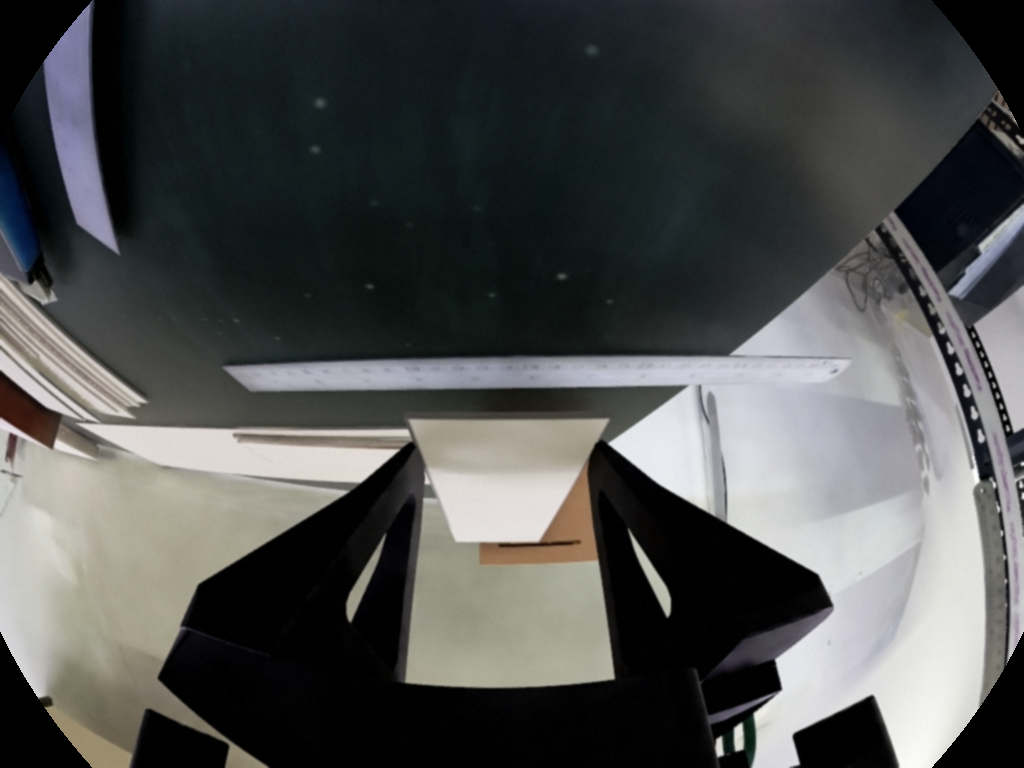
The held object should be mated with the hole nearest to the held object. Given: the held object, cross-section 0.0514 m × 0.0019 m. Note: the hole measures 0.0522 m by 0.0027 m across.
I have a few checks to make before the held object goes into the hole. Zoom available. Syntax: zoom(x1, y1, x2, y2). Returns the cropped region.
zoom(340, 420, 590, 670)
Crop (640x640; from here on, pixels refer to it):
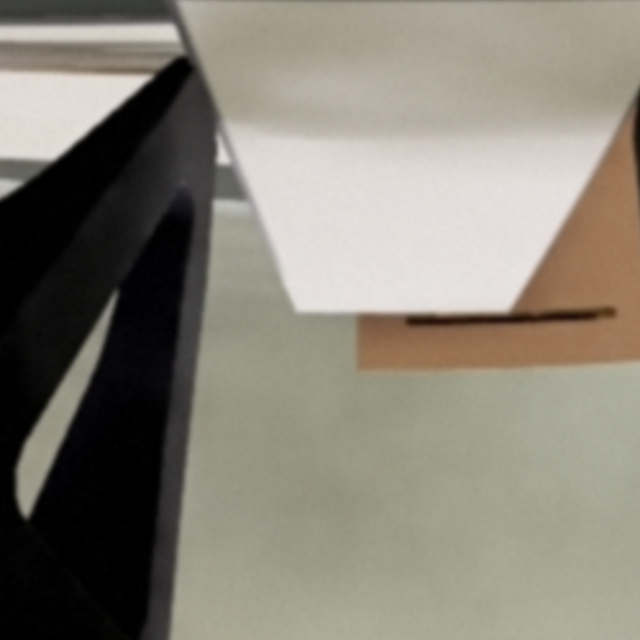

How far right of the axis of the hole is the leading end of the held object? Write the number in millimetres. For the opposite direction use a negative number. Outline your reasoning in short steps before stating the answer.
Leading end at (403, 309), hole at (512, 317)
Gap along the axis ≈ 4.2 mm
Pushed straight in, it lands at (403, 310)
Its miss has a component of 108.8 px left
Scale that way ≈ 4.07 px/mm
Offset = 108.8 / 4.07 = 26.7 mm
Answer: -26.7

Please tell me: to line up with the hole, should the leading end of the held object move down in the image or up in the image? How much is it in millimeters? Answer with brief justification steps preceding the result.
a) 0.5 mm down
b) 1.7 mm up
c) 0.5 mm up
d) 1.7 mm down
Leading end at (403, 309), hole at (512, 317)
Gap along the axis ≈ 4.2 mm
Pushed straight in, it lands at (403, 310)
Its miss has a component of 6.7 px up in the image
Scale that way ≈ 3.96 px/mm
Offset = 6.7 / 3.96 = 1.7 mm
Answer: d

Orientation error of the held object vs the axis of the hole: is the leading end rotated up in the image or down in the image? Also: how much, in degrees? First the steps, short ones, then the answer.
Leading end at (403, 309)
50 mm back along its center line: (407, 263)
If it were straight, that would be at (403, 294)
The difference has a component of 31.6 px up in the image
At about 5.02 px/mm, that's 31.6 / 5.02 = 6.3 mm
Its back end leans asin(6.3 / 50) = 7° that way, so its leading end points down in the image
Answer: 7° down

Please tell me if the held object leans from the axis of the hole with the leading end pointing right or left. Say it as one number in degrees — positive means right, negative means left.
-1
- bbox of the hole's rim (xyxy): [405, 306, 616, 324]
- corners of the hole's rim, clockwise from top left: (405, 313), (615, 306), (616, 317), (406, 324)
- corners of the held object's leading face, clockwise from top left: (297, 304), (509, 304), (509, 311), (297, 312)
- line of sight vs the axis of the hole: 7°
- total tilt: 7°
